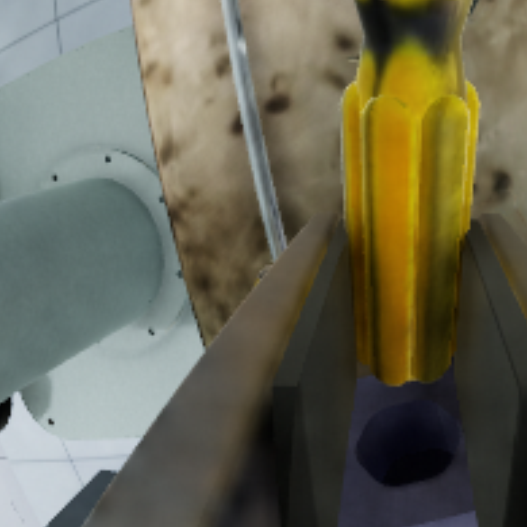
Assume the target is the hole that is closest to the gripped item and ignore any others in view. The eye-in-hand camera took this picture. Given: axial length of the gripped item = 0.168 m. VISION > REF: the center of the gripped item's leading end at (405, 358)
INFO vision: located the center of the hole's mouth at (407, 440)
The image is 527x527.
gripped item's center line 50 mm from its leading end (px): (410, 78)
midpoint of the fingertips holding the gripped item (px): (407, 298)
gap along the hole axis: 10.8 mm
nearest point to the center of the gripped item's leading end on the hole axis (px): (393, 402)
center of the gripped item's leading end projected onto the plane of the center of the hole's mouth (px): (418, 398)
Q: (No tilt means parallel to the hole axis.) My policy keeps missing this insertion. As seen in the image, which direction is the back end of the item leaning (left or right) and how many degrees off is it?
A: Right, 13 degrees
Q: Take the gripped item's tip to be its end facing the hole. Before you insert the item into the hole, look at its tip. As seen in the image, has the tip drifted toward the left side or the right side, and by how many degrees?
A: The left side, 13 degrees
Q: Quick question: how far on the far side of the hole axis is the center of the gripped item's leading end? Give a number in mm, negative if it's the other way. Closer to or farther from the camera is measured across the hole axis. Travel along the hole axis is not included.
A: 9.4
